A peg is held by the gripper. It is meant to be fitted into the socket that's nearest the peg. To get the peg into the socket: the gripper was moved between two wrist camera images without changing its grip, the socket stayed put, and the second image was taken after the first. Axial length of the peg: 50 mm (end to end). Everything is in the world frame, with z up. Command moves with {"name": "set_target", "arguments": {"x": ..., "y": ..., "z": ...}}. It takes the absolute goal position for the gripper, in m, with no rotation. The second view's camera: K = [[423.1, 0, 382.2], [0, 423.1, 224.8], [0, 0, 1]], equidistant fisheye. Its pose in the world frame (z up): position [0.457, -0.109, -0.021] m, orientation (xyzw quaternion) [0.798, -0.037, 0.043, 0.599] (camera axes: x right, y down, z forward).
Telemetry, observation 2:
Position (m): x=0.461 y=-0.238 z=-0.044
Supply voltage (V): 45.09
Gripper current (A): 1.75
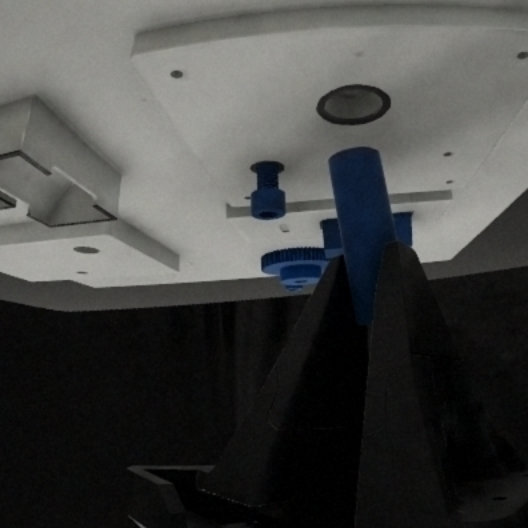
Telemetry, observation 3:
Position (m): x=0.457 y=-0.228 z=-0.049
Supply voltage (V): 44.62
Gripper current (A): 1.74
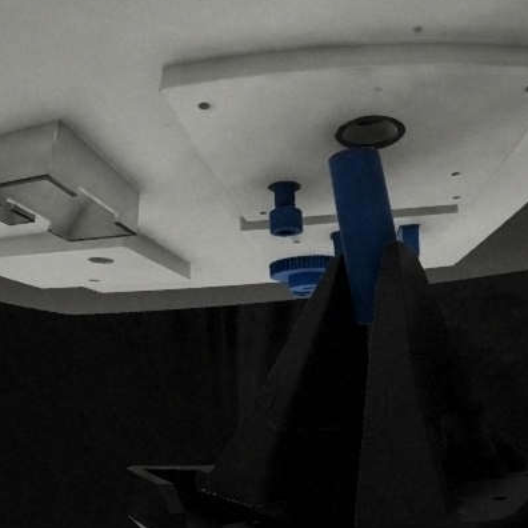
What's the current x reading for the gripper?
0.457
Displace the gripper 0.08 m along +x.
{"name": "set_target", "arguments": {"x": 0.537, "y": -0.228, "z": -0.049}}
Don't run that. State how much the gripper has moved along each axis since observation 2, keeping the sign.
x=-0.004 y=0.010 z=-0.005
